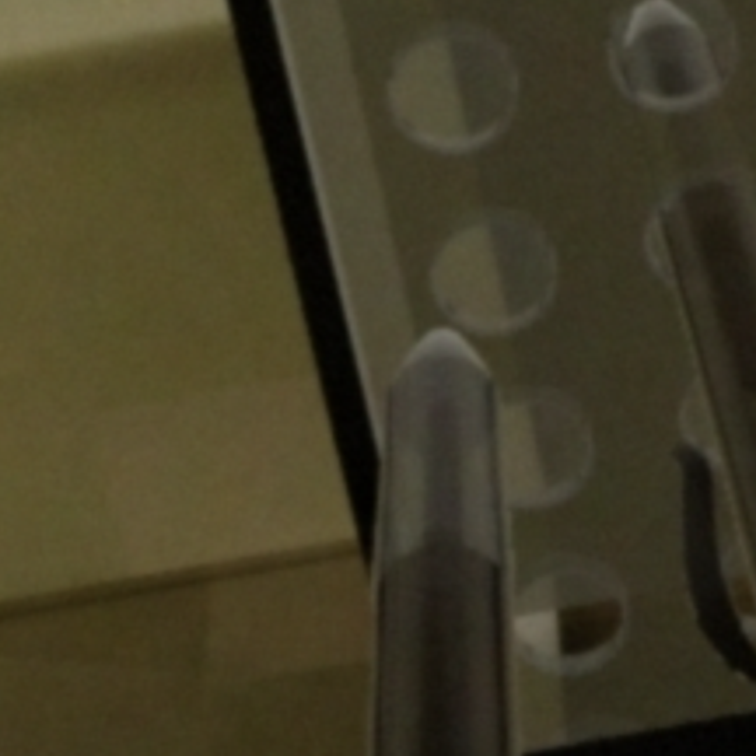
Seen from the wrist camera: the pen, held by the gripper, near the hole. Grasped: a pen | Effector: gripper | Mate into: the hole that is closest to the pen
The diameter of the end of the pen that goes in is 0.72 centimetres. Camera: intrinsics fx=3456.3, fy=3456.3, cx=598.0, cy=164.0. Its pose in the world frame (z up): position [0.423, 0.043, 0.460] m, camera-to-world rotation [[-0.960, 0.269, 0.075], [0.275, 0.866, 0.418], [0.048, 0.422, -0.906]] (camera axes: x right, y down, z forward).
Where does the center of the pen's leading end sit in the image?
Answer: x=442, y=344
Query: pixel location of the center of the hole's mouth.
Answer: x=493, y=278
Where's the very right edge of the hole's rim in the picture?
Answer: x=552, y=276
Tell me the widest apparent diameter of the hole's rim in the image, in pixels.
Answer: 117 px
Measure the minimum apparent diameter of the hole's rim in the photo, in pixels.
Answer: 103 px
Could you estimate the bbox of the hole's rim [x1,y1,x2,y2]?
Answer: [435, 226, 552, 330]
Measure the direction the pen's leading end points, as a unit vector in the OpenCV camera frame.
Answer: [-0.04, -0.31, 0.95]
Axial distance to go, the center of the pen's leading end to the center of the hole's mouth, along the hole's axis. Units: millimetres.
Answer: 13.5 mm
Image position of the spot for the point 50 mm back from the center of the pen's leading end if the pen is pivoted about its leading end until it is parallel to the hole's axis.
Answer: x=447, y=648
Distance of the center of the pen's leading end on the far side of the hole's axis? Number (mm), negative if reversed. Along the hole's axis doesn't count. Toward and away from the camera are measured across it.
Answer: -0.4
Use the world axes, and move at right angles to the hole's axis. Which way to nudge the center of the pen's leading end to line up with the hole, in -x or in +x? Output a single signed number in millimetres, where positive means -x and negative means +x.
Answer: +4.6
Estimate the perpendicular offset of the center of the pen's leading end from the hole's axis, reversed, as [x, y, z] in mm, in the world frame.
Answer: [-4.6, 1.7, 0.0]
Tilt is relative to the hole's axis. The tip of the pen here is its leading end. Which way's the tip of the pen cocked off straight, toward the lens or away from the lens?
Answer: Away
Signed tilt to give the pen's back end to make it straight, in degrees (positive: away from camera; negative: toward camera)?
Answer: +7°
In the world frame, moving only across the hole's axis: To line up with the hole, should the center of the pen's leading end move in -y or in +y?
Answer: +y
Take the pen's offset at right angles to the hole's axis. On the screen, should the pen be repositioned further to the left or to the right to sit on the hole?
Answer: It should be repositioned further to the right.
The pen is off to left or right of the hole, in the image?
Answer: Left
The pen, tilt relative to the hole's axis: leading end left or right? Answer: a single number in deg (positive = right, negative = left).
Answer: 0
